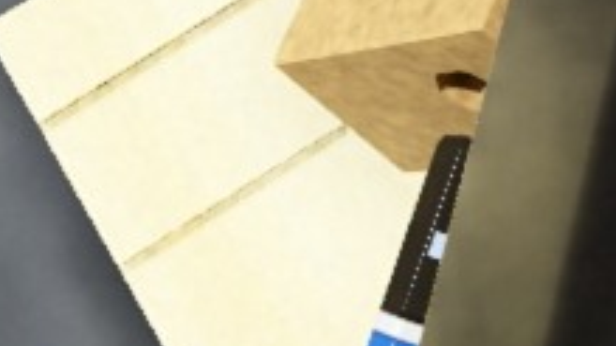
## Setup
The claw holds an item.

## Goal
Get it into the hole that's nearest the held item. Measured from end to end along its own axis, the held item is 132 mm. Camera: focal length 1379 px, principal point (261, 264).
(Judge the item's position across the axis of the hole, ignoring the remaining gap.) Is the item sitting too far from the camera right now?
No
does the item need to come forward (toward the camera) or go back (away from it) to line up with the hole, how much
back, 6.4 mm
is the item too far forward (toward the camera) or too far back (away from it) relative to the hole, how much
too far forward, 6.4 mm
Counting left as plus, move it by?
3.0 mm
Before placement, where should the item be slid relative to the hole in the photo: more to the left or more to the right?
It should be slid more to the left.
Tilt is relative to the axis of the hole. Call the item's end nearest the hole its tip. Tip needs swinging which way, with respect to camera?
Away from the camera.
